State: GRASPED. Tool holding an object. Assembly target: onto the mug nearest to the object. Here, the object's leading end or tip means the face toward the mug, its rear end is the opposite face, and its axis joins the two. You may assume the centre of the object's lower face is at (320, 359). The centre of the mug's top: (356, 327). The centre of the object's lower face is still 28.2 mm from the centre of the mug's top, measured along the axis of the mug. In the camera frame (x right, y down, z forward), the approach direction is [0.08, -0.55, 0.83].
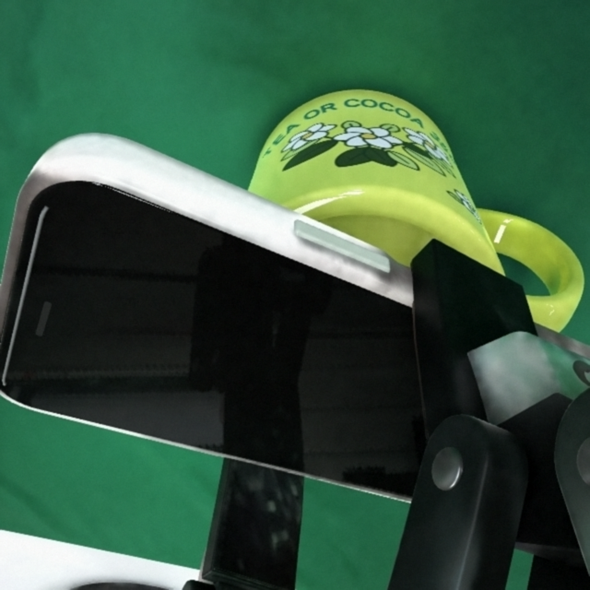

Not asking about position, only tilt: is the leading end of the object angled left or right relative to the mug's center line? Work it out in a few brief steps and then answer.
Leading end at (320, 359)
10 mm back along its center line: (321, 398)
If it were straight, that would be at (318, 390)
The difference has a component of 2.4 px right
At about 4.71 px/mm, that's 2.4 / 4.71 = 0.5 mm
Its rear end leans asin(0.5 / 10) = 3° that way, so its leading end points left
=> Left

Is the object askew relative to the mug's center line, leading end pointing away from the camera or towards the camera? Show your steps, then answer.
If it were straight, the object would be seen about 41° from end-on
It's seen about 56° from end-on
Its rear end leans 56 - 41 = 15° away from the camera, so its leading end points towards the camera
=> Towards

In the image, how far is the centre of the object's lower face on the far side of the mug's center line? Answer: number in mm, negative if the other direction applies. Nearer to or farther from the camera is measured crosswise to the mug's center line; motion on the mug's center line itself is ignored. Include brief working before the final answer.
Leading end at (320, 359), mug at (356, 327)
Gap along the axis ≈ 28.2 mm
Pushed straight on, it lands at (325, 291)
Its miss has a component of 35.6 px towards the camera
Scale that way ≈ 2.96 px/mm
Offset = 35.6 / 2.96 = 12.0 mm
=> -12.0
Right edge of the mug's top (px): (508, 330)
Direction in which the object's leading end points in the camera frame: [0.02, -0.75, 0.66]
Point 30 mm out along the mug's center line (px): (358, 404)
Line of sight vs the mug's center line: 37°
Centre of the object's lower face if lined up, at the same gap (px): (358, 399)
